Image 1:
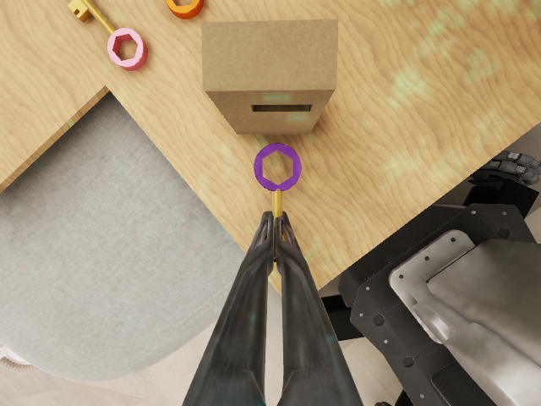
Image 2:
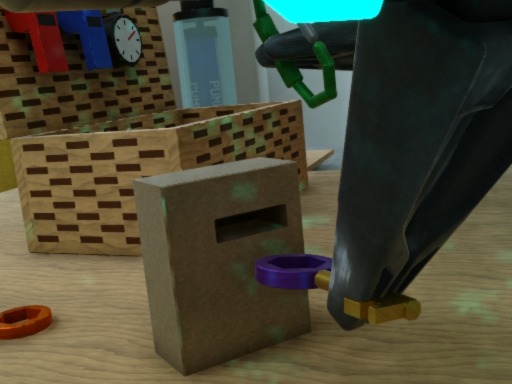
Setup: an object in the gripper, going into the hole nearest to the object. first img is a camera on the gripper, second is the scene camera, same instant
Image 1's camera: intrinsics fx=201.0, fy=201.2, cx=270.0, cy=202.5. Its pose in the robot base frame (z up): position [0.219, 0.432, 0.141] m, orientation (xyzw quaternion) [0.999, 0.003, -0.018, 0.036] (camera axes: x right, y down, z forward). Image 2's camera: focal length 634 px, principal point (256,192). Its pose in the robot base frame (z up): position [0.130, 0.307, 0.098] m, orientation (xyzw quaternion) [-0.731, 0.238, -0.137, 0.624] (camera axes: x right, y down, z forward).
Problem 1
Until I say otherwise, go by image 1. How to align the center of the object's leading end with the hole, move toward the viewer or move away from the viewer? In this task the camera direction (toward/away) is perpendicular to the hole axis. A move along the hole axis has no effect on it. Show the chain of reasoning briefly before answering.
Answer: Image 1: leading end at (277,144), hole at (281,108)
Image 2: leading end at (273,262), hole at (252,223)
Let g be the gap along the axis, d the offset away from image 1's camera, and s the offset to the right in image 1
s ≈ -1.6 mm
In image 1 it looks 15.0 mm out along the axis: 0.93 g + 0.36 d = 15.0
In image 2 it looks 8.9 mm across the axis (down is positive): 0.9 d - 0.43 s = 8.9
Solving: g = 12.6 mm, d = 9.1 mm
So: Toward
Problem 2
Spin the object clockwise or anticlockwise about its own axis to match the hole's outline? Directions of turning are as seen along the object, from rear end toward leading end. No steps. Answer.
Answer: Anticlockwise
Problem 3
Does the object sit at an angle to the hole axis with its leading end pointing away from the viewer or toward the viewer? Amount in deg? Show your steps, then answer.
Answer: If it were straight, the object would be seen about 78° from end-on
It's seen about 77° from end-on
Its rear end leans 78 - 77 = 1° toward the viewer, so its leading end points away from the viewer
So: Away, 1°
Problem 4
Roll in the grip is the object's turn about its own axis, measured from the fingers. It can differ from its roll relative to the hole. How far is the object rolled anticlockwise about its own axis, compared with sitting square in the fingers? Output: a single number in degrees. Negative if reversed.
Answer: -7
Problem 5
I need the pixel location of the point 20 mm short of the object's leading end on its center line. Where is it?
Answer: (277,187)
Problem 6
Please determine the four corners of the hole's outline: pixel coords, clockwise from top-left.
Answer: (250,105), (312,104), (309,111), (252,111)
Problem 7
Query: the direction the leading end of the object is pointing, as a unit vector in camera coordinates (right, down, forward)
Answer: [0.00, -1.00, -0.06]
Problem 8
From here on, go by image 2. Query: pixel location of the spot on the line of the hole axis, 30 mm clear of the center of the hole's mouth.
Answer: (312,240)
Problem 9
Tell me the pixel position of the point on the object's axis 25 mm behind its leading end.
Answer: (329,281)
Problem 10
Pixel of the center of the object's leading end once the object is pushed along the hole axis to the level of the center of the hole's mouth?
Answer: (250,254)
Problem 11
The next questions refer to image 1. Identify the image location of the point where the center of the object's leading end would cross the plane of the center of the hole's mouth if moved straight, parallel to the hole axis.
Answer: (277,116)
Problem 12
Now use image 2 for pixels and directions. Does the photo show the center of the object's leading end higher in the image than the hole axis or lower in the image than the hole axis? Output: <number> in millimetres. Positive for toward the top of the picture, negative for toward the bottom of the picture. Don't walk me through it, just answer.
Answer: -8.8
